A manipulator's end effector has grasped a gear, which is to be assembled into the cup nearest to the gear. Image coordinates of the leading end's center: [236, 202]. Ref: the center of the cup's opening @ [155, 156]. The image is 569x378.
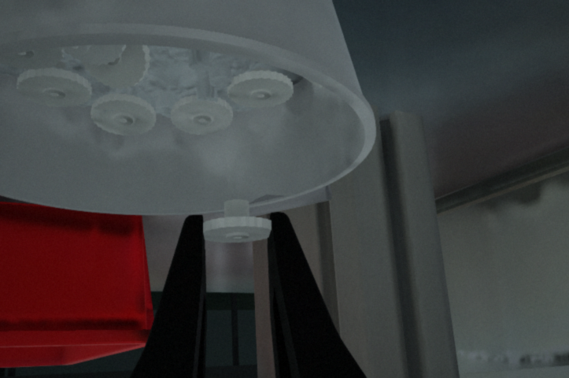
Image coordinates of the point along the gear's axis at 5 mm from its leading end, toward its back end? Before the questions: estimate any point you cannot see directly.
[237, 225]

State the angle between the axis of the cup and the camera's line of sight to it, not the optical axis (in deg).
69°

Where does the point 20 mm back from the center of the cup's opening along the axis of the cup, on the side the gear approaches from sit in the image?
[154, 249]

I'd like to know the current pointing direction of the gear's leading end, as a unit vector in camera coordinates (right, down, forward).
[-0.06, -0.96, 0.28]

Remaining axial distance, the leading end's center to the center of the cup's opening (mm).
10.1 mm

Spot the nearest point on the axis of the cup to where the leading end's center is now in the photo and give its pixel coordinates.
[155, 202]

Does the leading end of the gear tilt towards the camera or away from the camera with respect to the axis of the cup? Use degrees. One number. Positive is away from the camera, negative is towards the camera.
-1

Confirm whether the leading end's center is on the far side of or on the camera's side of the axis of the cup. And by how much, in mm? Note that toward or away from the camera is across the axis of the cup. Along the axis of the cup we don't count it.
Far side, 1.1 mm
